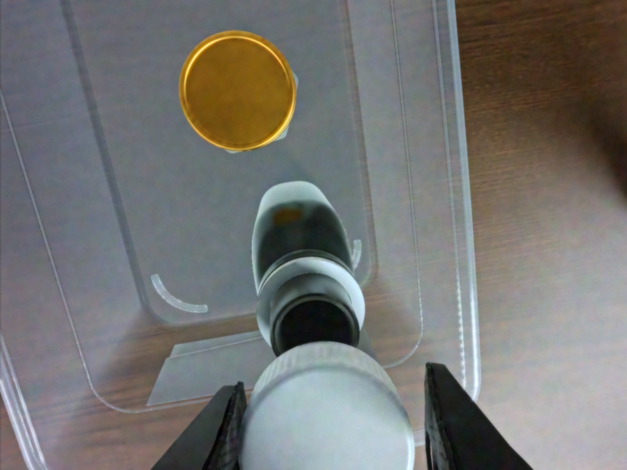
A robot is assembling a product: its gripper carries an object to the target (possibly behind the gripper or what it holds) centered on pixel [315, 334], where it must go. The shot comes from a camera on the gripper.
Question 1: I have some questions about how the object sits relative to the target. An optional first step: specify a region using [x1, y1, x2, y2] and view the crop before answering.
[160, 170, 460, 470]
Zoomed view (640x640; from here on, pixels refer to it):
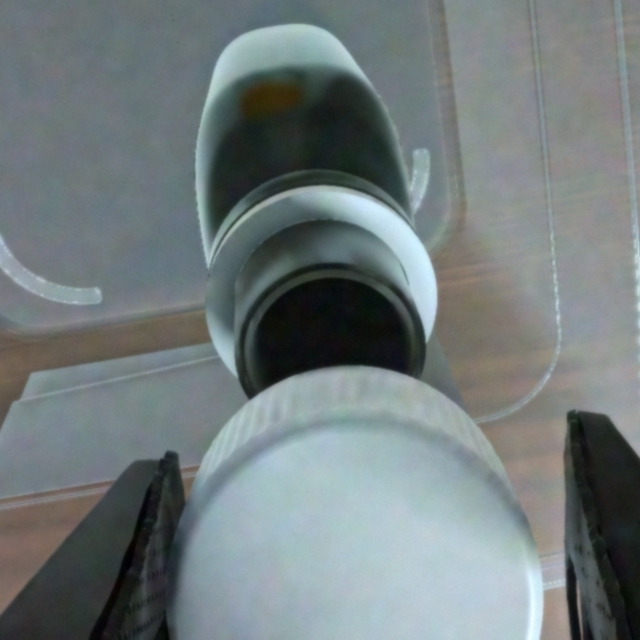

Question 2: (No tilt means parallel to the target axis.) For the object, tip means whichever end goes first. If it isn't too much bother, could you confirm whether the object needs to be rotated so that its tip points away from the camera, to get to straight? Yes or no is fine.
No

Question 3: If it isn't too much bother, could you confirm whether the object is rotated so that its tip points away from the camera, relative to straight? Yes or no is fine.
Yes

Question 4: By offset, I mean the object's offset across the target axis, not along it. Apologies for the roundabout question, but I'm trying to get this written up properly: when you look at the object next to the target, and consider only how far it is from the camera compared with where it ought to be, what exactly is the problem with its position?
It's too far from the camera

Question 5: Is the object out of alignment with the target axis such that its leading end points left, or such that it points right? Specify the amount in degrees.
right, 2.3 degrees

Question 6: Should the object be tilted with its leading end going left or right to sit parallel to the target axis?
left

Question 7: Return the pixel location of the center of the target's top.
(330,351)

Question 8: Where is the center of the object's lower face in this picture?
(351,527)

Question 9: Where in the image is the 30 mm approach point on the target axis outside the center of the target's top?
(356,496)

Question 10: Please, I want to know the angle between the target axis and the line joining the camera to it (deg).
24.6 degrees

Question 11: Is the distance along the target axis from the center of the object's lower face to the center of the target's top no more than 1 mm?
no

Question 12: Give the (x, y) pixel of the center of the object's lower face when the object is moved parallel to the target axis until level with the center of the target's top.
(330,399)
